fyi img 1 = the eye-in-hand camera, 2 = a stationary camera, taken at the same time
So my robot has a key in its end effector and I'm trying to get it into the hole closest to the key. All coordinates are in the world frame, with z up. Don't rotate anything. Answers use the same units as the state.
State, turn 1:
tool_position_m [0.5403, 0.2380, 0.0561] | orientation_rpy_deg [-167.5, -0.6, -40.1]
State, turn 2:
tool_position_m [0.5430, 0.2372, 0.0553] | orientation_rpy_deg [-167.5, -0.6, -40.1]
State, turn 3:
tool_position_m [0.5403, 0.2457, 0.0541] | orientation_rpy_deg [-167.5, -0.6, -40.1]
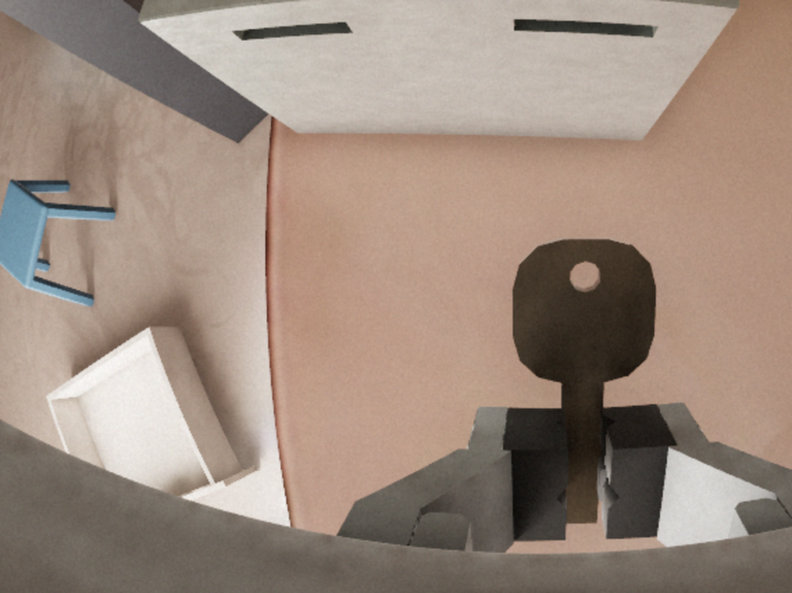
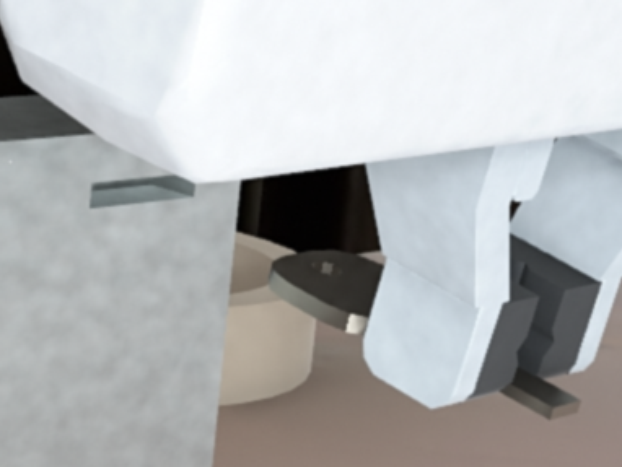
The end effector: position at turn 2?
[0.5430, 0.2372, 0.0553]

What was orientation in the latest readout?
[-167.5, -0.6, -40.1]
